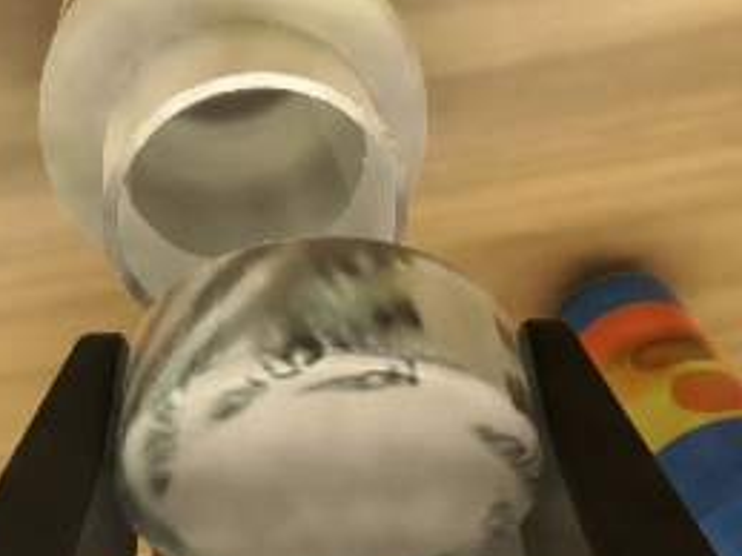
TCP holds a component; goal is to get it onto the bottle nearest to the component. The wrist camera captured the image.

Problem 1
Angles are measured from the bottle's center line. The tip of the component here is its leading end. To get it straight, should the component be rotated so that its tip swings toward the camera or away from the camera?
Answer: Away from the camera

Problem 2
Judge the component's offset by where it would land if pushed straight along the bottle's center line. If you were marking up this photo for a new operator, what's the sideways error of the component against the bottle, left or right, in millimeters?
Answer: Right, 2.7 mm

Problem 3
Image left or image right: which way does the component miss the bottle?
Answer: Image right

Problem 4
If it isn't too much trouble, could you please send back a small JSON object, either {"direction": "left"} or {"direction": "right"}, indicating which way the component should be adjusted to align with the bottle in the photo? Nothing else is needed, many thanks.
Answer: {"direction": "left"}

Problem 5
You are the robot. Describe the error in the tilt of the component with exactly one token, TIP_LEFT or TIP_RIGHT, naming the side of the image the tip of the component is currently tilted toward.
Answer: TIP_RIGHT

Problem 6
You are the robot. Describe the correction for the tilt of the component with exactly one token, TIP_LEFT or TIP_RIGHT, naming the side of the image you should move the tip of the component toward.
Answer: TIP_LEFT

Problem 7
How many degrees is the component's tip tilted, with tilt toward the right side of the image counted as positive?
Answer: 9°

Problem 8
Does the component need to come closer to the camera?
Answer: Yes.

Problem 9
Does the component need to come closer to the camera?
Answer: Yes.
